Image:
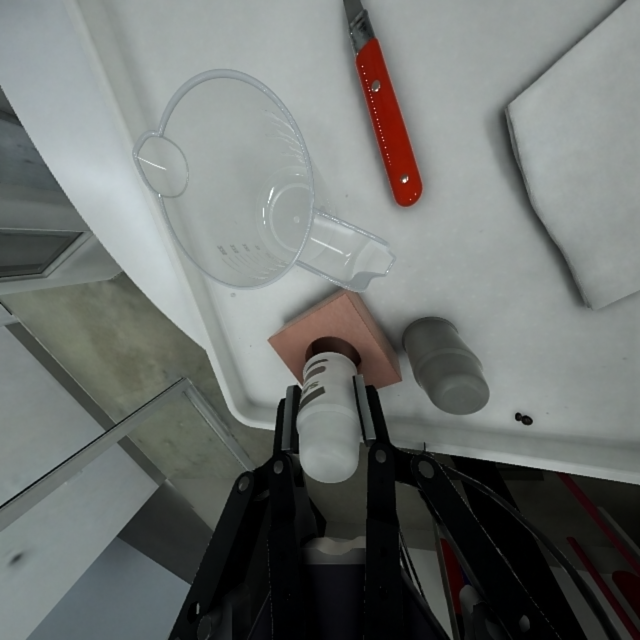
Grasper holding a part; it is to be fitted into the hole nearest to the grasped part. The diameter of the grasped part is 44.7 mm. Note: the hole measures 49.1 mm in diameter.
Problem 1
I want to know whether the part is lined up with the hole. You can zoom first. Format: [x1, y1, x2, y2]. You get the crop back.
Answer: [240, 300, 430, 490]
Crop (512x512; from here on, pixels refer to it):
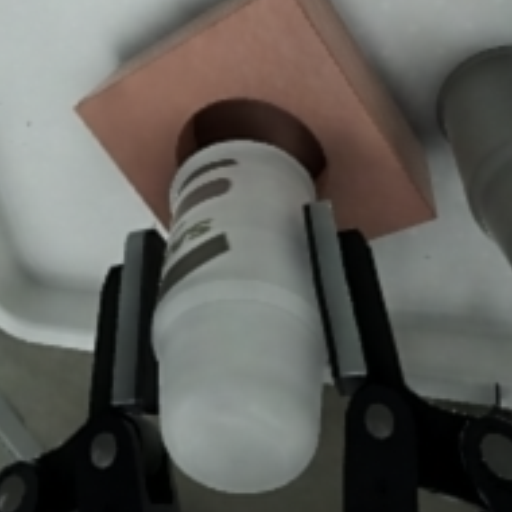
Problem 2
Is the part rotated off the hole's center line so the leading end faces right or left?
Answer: Left
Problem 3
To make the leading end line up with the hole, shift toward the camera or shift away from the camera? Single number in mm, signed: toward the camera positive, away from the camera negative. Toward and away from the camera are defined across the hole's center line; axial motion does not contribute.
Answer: 6.9
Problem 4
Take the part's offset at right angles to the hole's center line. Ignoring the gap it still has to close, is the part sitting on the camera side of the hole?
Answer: No
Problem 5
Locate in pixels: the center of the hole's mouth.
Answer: [249, 167]
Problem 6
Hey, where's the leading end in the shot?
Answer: [242, 198]
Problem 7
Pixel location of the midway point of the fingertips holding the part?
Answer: [233, 225]
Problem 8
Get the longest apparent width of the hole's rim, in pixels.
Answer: 157 px
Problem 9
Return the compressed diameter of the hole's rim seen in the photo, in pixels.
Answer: 127 px
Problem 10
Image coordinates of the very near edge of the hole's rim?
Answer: [271, 103]
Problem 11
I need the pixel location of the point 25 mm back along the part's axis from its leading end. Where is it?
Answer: [241, 260]
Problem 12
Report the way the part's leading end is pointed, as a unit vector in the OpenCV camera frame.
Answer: [0.06, -0.39, 0.92]
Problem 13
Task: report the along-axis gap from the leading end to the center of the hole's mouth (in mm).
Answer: 6.7 mm
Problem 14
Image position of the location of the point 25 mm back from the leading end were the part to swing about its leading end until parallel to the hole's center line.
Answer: [221, 257]
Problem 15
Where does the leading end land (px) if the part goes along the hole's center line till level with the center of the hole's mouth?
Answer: [247, 185]
